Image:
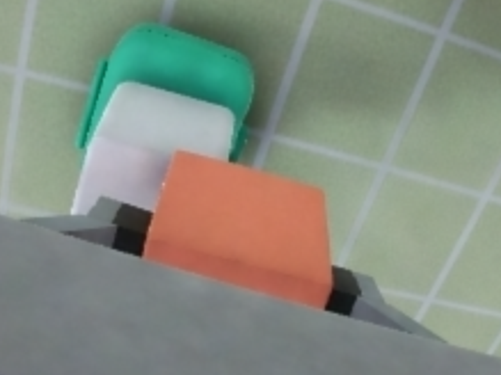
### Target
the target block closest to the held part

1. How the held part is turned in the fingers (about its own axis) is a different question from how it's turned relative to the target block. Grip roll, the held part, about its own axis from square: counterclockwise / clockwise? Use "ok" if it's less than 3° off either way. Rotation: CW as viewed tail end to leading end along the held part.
Counterclockwise

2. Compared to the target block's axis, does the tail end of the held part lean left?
Yes

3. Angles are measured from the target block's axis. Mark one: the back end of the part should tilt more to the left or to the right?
right

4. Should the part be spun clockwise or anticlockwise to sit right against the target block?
clockwise

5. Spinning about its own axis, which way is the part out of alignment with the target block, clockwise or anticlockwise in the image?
It's out anticlockwise.

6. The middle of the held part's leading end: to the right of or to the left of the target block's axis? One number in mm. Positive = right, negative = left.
22.0

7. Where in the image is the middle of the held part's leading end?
[233, 231]

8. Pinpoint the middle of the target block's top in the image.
[141, 210]

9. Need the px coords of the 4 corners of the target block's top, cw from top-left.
[87, 132], [229, 170], [191, 278], [63, 246]

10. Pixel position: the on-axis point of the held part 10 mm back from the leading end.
[228, 256]

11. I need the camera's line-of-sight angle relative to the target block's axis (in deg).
33°

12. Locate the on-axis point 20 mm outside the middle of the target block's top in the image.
[131, 260]

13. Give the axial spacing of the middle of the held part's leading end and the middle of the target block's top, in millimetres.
4.3 mm

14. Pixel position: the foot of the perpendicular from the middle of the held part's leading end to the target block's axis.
[139, 220]

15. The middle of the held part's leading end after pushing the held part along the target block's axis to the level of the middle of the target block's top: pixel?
[233, 221]
